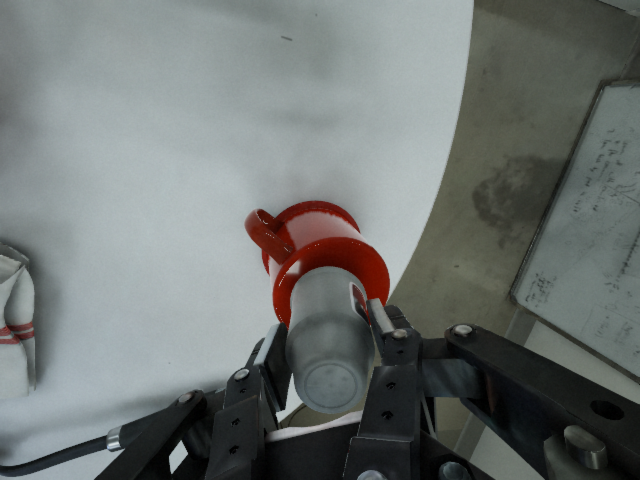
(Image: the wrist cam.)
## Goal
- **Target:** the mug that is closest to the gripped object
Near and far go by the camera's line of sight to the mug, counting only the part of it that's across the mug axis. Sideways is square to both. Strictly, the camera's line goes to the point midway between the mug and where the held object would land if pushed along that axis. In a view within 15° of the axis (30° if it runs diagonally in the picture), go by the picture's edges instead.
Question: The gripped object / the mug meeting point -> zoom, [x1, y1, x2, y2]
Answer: [140, 140, 470, 470]
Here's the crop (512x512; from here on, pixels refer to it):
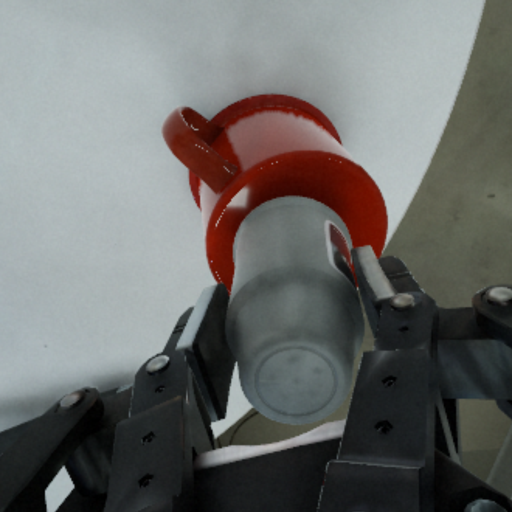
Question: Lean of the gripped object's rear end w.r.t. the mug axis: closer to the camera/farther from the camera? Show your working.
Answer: Leading end at (292, 250)
50 mm back along its center line: (292, 328)
If it were straight, that would be at (331, 345)
The difference has a component of 26.2 px closer to the camera
At about 2.67 px/mm, that's 26.2 / 2.67 = 9.8 mm
Its rear end leans asin(9.8 / 50) = 11° that way, so its leading end points farther from the camera
Answer: Closer
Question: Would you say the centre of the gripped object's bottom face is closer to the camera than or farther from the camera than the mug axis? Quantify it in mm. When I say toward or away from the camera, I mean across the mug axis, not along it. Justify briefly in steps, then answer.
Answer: Leading end at (292, 250), mug at (300, 243)
Gap along the axis ≈ 11.0 mm
Pushed straight on, it lands at (286, 235)
Its miss has a component of 12.8 px closer to the camera
Scale that way ≈ 2.04 px/mm
Offset = 12.8 / 2.04 = 6.3 mm
Answer: Closer, 6.3 mm
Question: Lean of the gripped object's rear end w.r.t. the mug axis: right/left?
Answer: Left
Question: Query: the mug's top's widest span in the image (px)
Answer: 184 px
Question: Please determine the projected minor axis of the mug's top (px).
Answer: 154 px
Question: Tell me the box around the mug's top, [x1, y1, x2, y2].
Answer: [208, 157, 387, 318]
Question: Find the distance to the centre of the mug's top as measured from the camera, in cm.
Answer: 19.2 cm
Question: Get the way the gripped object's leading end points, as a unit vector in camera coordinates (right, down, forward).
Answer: [0.03, -0.24, 0.97]
